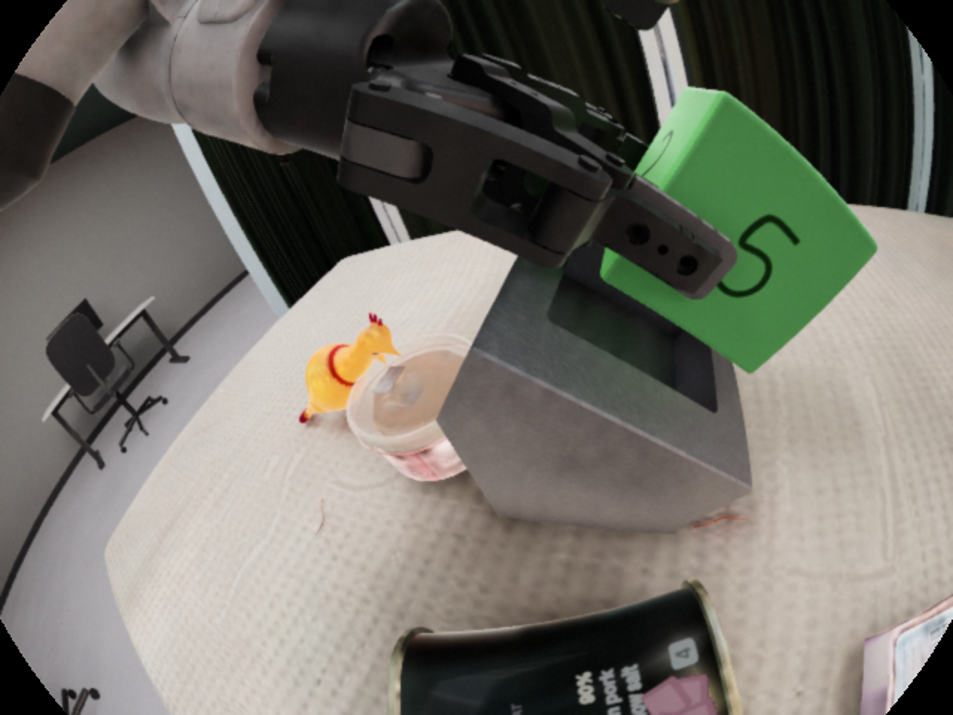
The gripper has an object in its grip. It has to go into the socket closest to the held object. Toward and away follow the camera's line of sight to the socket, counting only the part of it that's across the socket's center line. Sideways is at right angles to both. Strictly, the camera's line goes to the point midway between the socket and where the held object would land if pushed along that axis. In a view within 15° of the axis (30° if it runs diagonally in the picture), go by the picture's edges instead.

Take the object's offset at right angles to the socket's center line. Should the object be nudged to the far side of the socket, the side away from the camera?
No

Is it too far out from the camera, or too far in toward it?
Too far out from the camera, 10.3 mm.

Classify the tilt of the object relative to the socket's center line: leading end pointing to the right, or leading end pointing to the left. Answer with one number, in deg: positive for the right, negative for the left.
-0.8

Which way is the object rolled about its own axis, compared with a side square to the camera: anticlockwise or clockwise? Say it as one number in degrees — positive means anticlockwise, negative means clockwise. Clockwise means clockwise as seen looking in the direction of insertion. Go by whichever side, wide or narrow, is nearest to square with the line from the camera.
25.0
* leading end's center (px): (678, 280)
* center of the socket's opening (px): (645, 310)
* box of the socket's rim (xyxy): [546, 227, 724, 419]
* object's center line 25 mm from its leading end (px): (715, 236)
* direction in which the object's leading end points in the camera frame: [-0.32, 0.59, 0.74]
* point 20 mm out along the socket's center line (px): (674, 275)
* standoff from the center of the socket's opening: 15.7 mm
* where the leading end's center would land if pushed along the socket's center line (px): (657, 306)
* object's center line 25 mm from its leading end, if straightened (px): (714, 235)
